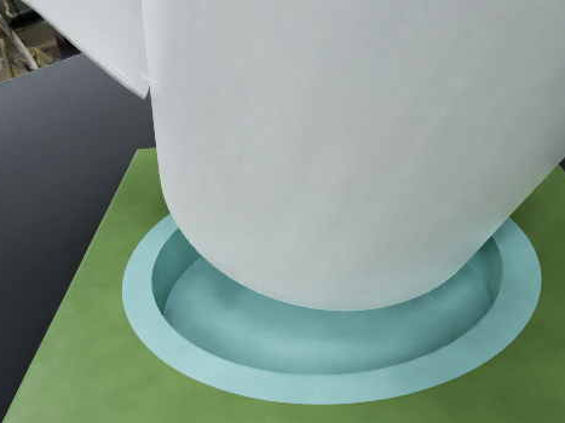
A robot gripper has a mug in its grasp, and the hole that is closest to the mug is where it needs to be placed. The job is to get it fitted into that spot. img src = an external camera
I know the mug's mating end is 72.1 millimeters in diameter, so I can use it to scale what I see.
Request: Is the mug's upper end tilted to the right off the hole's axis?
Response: Yes
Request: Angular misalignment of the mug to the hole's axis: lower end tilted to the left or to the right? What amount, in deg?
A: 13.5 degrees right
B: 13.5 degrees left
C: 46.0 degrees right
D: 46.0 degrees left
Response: B
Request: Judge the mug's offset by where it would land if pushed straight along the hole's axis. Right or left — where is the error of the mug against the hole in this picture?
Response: Right
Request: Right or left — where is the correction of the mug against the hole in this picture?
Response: Left
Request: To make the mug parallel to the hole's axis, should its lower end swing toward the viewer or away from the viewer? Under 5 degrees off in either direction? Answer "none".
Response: Toward
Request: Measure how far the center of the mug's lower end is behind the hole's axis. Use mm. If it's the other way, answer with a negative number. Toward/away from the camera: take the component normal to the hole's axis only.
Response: 6.7
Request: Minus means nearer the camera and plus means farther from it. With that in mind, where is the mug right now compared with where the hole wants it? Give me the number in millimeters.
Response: +6.7 mm
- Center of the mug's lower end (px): (319,179)
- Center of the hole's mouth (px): (316,254)
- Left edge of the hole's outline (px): (154,262)
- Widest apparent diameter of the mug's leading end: 318 px
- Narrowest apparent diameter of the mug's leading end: 229 px
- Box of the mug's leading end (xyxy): [163, 79, 476, 313]
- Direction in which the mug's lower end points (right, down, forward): [-0.06, 0.52, 0.85]
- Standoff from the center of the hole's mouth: 15.5 mm
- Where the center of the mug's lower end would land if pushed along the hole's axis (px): (321,238)
